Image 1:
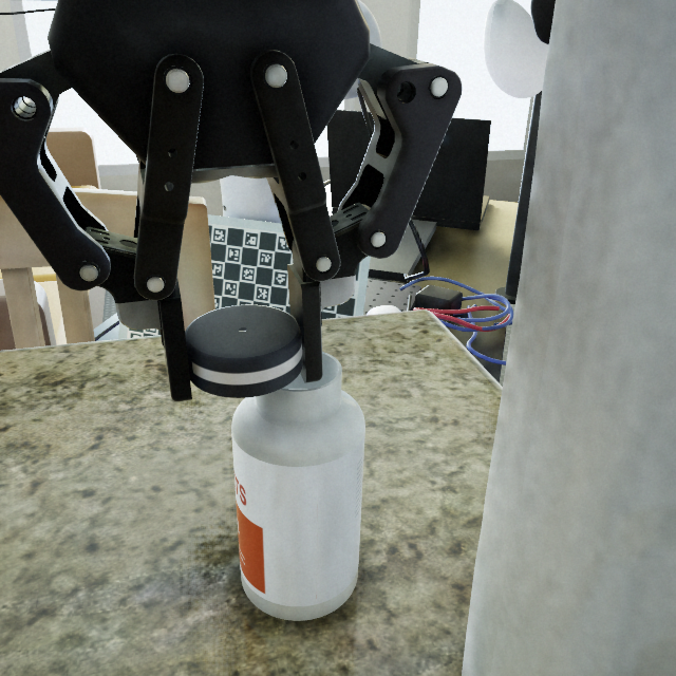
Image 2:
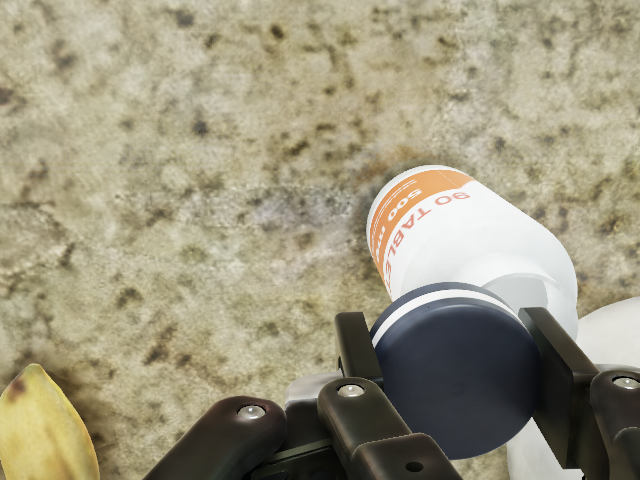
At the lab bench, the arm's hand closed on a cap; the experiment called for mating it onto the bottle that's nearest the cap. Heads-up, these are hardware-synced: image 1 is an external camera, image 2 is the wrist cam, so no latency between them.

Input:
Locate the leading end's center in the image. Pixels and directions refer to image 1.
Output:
[245, 366]
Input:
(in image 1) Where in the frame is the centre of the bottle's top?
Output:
[298, 368]
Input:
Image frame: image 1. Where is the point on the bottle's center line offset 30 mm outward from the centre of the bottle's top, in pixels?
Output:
[297, 292]
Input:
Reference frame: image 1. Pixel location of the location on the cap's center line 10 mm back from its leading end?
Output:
[243, 341]
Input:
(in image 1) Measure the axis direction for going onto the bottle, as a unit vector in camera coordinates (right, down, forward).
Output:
[-0.02, 0.89, 0.46]
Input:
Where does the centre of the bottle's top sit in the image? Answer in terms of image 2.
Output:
[516, 332]
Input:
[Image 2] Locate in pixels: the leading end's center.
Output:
[444, 357]
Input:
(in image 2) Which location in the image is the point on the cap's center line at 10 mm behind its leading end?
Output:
[453, 377]
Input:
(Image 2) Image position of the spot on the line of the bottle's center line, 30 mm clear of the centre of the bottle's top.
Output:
[565, 389]
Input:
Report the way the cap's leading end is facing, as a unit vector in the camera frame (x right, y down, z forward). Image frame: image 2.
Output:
[-0.03, -0.31, 0.95]
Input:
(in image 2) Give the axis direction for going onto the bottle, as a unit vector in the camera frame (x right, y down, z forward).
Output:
[-0.06, -0.27, 0.96]
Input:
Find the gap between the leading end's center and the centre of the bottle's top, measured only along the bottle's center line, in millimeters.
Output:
5
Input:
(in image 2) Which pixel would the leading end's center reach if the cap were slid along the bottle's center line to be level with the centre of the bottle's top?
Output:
[439, 347]
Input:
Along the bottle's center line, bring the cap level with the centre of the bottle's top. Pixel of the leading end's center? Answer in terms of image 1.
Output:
[246, 379]
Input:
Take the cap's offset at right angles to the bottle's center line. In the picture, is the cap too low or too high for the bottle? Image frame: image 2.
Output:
It's too low in the picture.
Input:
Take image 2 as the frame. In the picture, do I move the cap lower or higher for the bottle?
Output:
Move it higher in the picture.
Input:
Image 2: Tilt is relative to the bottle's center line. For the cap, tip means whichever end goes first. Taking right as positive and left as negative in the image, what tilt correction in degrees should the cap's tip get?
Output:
-1.7°
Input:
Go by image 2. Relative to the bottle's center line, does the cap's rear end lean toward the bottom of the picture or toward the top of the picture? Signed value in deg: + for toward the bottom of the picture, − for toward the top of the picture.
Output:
2.1
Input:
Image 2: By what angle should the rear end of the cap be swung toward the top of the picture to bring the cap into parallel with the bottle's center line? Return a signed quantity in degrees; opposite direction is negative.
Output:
2.1
